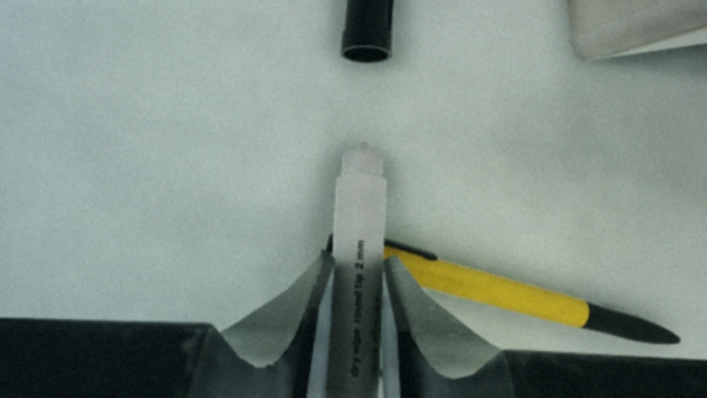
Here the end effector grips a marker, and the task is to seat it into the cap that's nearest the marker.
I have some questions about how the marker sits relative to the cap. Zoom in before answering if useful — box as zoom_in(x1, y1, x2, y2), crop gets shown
zoom_in(190, 0, 530, 340)
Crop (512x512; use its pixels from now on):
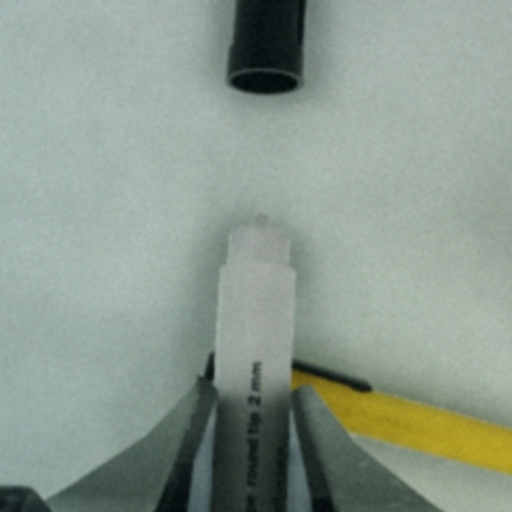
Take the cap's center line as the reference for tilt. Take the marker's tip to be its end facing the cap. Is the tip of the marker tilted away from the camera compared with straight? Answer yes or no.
yes
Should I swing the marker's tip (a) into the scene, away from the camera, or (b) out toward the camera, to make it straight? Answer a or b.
b
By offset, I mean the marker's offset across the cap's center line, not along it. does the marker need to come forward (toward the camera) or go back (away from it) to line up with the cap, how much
forward, 5 mm
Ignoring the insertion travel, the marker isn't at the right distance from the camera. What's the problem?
It's too far from the camera.
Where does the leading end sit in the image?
[261, 213]
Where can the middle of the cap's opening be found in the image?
[264, 82]
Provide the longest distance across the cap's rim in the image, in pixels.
67 px
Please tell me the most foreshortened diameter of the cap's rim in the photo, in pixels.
22 px
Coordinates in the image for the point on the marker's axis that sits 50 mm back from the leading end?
[250, 452]
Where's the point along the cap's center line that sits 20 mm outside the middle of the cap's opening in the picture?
[260, 178]
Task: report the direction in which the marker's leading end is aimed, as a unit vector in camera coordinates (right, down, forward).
[0.05, -0.97, 0.25]
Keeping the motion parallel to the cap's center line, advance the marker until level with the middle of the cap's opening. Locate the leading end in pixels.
[266, 89]
